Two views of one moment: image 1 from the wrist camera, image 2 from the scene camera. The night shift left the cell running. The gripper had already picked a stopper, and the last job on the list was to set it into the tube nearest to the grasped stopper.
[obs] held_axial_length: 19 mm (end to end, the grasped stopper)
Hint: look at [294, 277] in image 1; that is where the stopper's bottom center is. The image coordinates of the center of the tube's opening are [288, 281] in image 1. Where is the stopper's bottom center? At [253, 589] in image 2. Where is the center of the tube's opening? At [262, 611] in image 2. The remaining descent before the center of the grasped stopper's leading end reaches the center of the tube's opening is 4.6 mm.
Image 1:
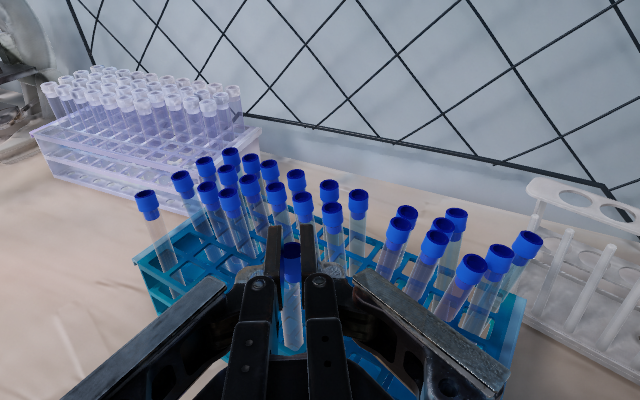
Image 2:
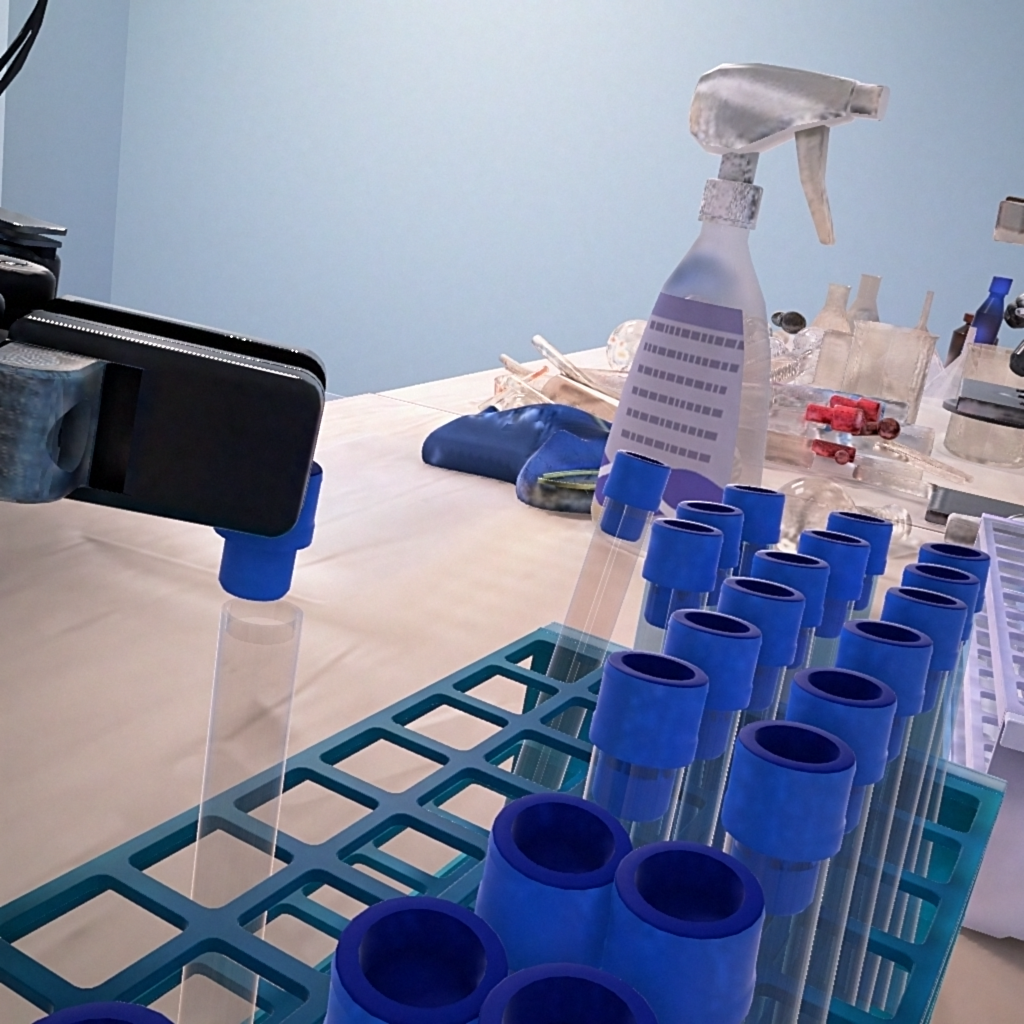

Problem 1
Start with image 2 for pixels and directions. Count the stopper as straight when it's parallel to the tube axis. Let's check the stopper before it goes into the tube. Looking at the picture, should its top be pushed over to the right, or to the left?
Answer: Left
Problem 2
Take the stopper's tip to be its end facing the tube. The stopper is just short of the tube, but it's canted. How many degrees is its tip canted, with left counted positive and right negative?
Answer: +4°
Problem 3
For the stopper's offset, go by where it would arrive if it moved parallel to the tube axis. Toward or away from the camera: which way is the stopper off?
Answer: Toward the camera
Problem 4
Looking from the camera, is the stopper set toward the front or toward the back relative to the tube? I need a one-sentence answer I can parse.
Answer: It is set toward the front.
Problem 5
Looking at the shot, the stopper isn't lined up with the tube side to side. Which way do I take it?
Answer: Right
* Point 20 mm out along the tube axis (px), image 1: [285, 254]
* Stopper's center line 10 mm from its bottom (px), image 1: [293, 263]
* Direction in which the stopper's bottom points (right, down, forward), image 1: [0.02, 0.84, 0.55]
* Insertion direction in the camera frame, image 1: [0.01, 0.80, 0.60]
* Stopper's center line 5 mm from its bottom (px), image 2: [259, 556]
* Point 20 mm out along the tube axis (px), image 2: [277, 479]
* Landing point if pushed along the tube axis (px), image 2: [250, 619]
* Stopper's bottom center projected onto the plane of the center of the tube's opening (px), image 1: [294, 283]
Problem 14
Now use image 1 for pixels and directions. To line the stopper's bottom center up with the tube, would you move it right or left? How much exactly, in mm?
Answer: 3.3 mm left
